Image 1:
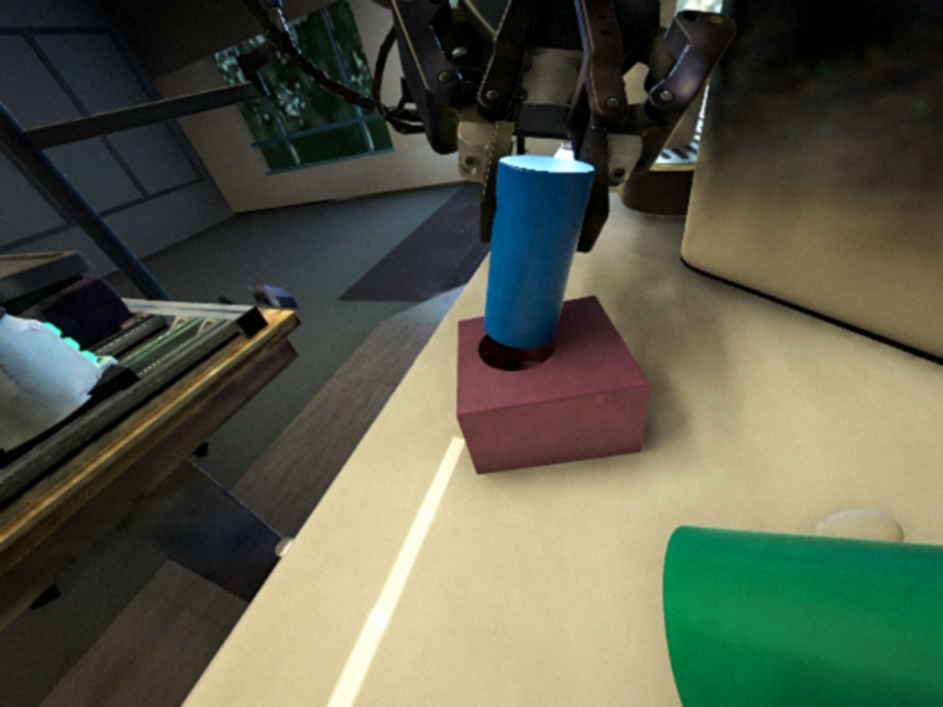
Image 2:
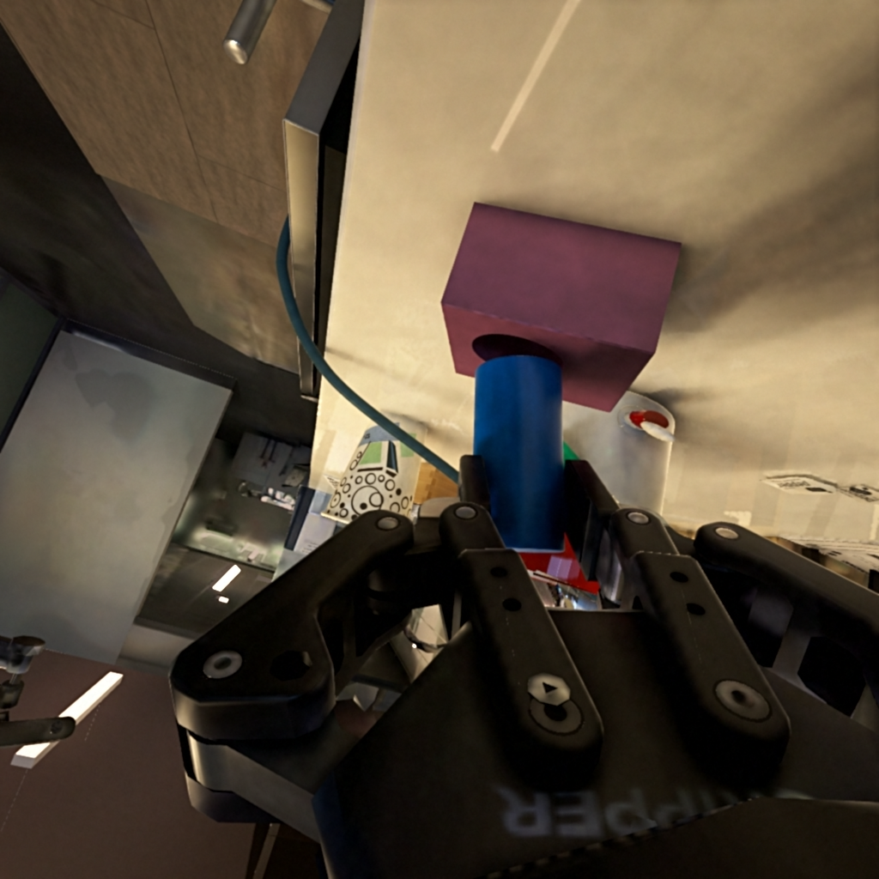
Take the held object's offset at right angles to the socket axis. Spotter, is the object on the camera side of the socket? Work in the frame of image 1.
No
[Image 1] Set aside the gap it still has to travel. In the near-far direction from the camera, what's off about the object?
It's too far from the camera.
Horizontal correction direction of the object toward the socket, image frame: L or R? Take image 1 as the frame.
L
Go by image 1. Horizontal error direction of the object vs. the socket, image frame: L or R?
R
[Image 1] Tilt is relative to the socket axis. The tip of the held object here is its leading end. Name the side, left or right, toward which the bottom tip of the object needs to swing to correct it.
right
